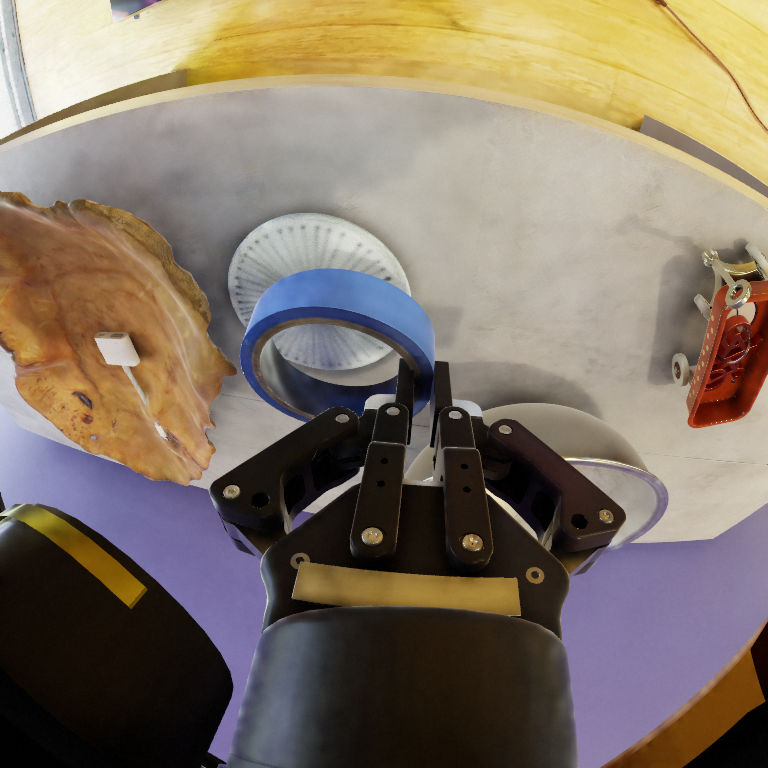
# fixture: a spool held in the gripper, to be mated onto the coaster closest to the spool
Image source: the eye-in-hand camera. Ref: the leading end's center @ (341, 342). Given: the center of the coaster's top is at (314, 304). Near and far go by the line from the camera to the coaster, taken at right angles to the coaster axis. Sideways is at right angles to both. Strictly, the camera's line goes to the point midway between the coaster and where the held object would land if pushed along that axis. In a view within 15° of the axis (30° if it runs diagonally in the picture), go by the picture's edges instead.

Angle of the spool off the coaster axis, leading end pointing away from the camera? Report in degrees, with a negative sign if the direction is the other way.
-3.9

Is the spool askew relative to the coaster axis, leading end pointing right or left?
Left

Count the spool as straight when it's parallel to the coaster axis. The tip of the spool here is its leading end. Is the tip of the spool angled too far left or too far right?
Too far left

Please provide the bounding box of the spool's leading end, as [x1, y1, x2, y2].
[252, 267, 434, 395]

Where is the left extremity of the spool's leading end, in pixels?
(252, 316)

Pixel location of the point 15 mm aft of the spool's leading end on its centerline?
(336, 365)

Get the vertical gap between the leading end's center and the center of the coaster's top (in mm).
21.8

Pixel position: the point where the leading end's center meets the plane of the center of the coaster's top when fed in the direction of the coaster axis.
(350, 315)

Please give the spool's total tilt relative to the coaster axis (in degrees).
6.0
